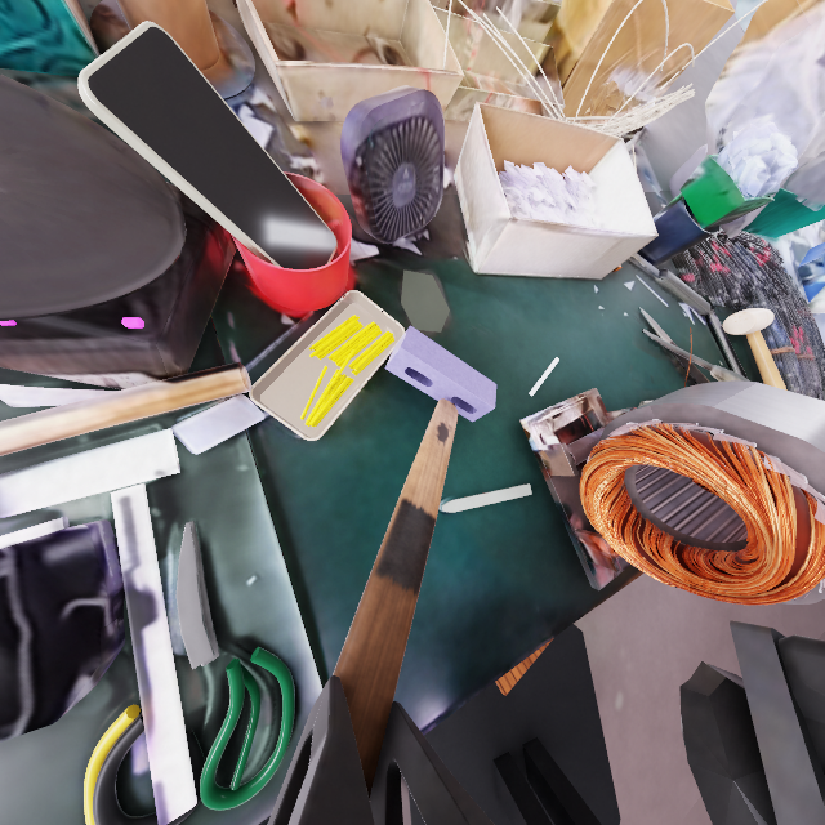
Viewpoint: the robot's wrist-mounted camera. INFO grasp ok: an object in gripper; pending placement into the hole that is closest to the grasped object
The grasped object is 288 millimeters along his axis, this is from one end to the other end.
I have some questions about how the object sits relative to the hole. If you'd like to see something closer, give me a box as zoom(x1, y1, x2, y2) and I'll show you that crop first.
zoom(370, 350, 500, 480)
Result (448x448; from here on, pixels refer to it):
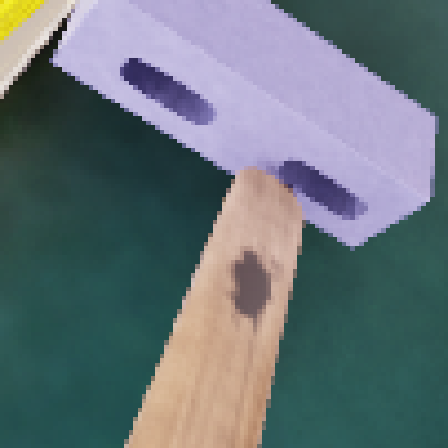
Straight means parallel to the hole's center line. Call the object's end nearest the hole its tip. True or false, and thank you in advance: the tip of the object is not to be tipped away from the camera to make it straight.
True
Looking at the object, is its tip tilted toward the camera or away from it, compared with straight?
away
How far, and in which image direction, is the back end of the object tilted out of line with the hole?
3° to the left
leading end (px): [275, 180]
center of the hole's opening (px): [322, 189]
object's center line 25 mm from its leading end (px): [255, 244]
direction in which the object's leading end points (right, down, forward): [0.29, -0.65, 0.71]
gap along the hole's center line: 0.6 mm
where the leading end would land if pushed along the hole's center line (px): [275, 179]
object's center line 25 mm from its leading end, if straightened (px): [259, 255]
